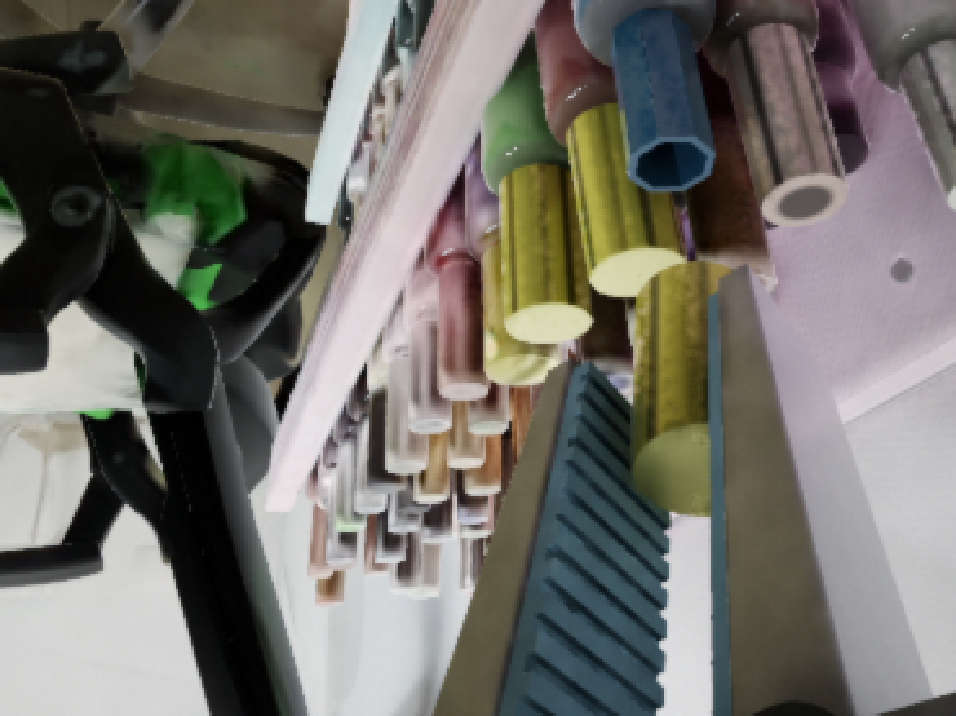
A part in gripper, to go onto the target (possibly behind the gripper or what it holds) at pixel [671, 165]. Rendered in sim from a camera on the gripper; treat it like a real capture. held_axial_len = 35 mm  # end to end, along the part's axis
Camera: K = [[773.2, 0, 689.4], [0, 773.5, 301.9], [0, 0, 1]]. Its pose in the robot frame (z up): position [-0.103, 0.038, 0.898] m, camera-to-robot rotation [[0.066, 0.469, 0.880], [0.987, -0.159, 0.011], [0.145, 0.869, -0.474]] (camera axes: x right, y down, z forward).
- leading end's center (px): (696, 308)
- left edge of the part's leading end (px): (635, 316)
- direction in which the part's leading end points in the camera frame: [-0.03, -0.63, 0.77]
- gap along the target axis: 25.9 mm
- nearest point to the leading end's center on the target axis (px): (692, 289)
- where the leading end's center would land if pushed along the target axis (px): (675, 187)
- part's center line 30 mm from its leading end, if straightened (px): (725, 480)
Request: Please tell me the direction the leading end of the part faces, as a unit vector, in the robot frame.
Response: [0.38, 0.08, -0.92]
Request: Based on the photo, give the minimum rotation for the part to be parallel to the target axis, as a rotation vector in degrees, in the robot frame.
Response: [-5, 22, 0]
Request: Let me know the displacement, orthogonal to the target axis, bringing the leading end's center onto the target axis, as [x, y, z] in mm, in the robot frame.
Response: [-6.8, -0.2, 0.0]
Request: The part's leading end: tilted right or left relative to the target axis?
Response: right
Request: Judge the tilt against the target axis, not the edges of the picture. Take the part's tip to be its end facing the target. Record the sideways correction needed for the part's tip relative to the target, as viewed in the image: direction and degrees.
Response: Left, 4°
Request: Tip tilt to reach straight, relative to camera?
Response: 22° toward the camera.
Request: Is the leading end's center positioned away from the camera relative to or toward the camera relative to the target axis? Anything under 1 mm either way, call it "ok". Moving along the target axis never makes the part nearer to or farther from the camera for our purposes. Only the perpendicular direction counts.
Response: away
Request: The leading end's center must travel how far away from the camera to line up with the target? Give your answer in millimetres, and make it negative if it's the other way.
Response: -6.8
